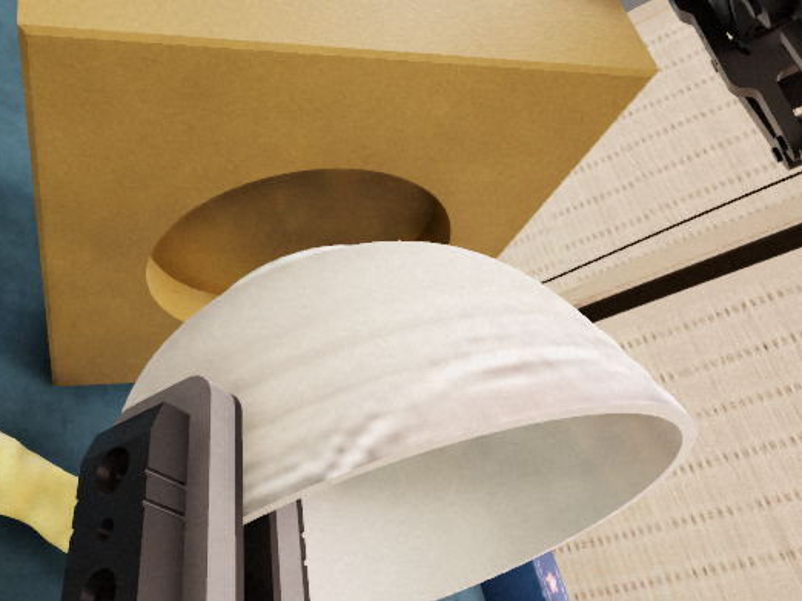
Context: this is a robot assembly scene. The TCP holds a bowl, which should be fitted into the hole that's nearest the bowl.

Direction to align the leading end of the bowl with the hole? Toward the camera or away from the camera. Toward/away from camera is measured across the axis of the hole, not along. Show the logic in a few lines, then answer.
Leading end at (304, 314), hole at (300, 266)
Gap along the axis ≈ 23.8 mm
Pushed straight in, it lands at (288, 233)
Its miss has a component of 34.5 px toward the camera
Scale that way ≈ 1.97 px/mm
Offset = 34.5 / 1.97 = 17.5 mm
Answer: away
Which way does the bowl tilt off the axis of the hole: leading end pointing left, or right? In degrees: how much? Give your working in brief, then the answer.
Leading end at (304, 314)
50 mm back along its center line: (378, 512)
If it were straight, that would be at (344, 526)
The difference has a component of 35.4 px right
At about 4.89 px/mm, that's 35.4 / 4.89 = 7.2 mm
Its rear end leans asin(7.2 / 50) = 8° that way, so its leading end points left
Answer: left, 8°
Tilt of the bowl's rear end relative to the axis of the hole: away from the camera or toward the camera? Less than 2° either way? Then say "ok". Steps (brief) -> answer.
If it were straight, the bowl would be seen about 63° from end-on
It's seen about 59° from end-on
Its rear end leans 63 - 59 = 4° toward the camera, so its leading end points away from the camera
Answer: toward
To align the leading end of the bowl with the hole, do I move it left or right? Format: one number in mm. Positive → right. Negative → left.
1.3
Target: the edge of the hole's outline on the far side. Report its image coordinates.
(312, 330)
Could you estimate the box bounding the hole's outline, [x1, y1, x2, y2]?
[147, 168, 450, 336]
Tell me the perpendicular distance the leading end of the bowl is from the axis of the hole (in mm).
17.6 mm
